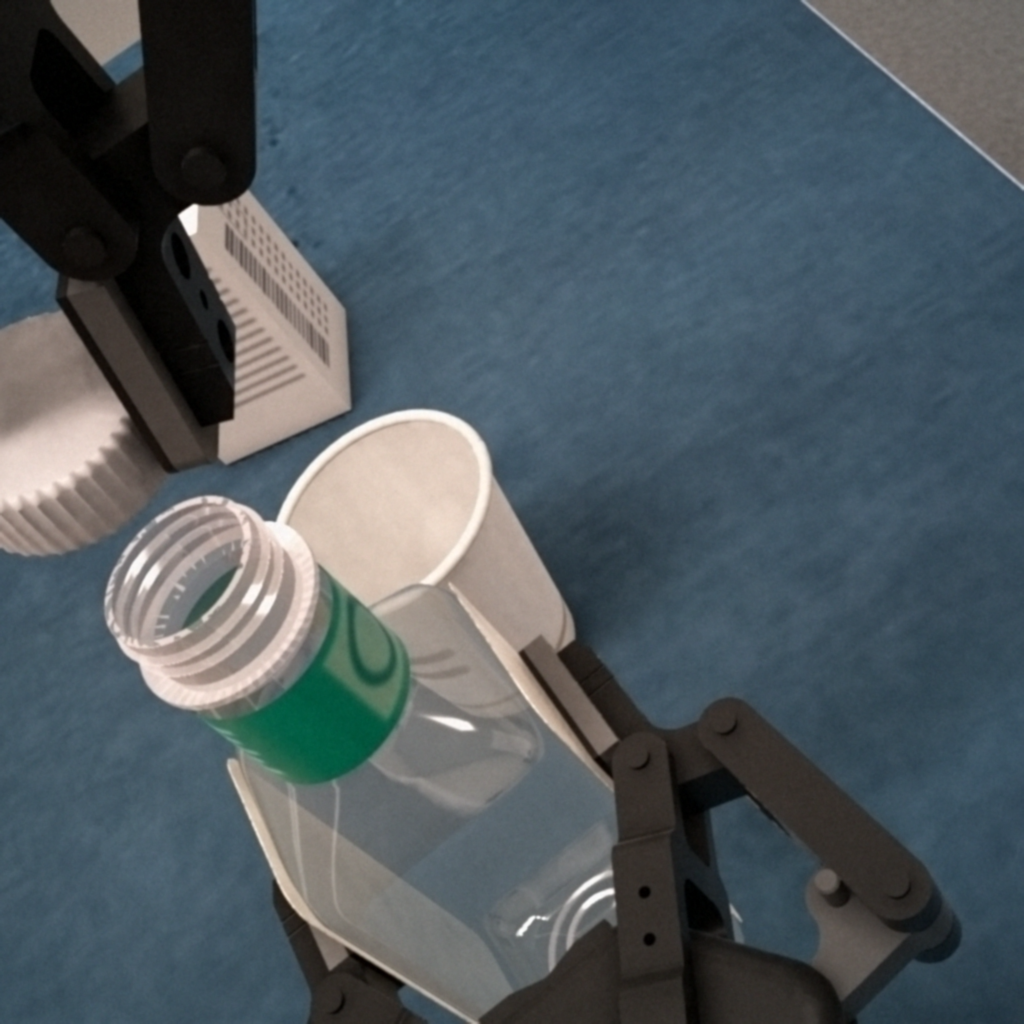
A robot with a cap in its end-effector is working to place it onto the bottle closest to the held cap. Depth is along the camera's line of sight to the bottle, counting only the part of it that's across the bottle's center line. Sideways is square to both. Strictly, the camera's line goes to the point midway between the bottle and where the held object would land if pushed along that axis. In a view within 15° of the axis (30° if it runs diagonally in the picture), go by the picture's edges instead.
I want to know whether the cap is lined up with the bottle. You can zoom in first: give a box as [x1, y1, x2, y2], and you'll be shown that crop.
[0, 260, 440, 700]
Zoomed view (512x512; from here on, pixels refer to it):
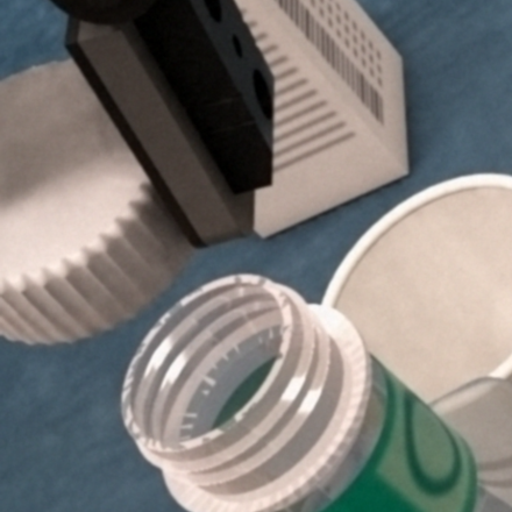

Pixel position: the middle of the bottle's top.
[205, 360]

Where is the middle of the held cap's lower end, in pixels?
[85, 226]

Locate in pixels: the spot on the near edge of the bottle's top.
[256, 404]

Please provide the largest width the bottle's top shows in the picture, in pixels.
210 px

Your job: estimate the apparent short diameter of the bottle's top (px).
129 px

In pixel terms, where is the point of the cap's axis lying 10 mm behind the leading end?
[47, 183]

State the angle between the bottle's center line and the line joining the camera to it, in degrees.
51.8°

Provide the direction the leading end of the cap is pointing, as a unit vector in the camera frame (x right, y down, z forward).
[0.23, 0.52, 0.83]

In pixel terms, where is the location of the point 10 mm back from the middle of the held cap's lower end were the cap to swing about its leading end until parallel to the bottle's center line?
[34, 181]

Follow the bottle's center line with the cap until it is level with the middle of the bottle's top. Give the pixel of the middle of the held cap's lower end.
[227, 349]

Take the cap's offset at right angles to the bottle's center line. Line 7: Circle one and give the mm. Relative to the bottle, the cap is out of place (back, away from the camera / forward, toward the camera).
Forward, toward the camera, 2.3 mm

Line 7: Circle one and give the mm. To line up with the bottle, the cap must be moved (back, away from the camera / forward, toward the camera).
Back, away from the camera, 2.3 mm

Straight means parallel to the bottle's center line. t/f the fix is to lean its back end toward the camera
false
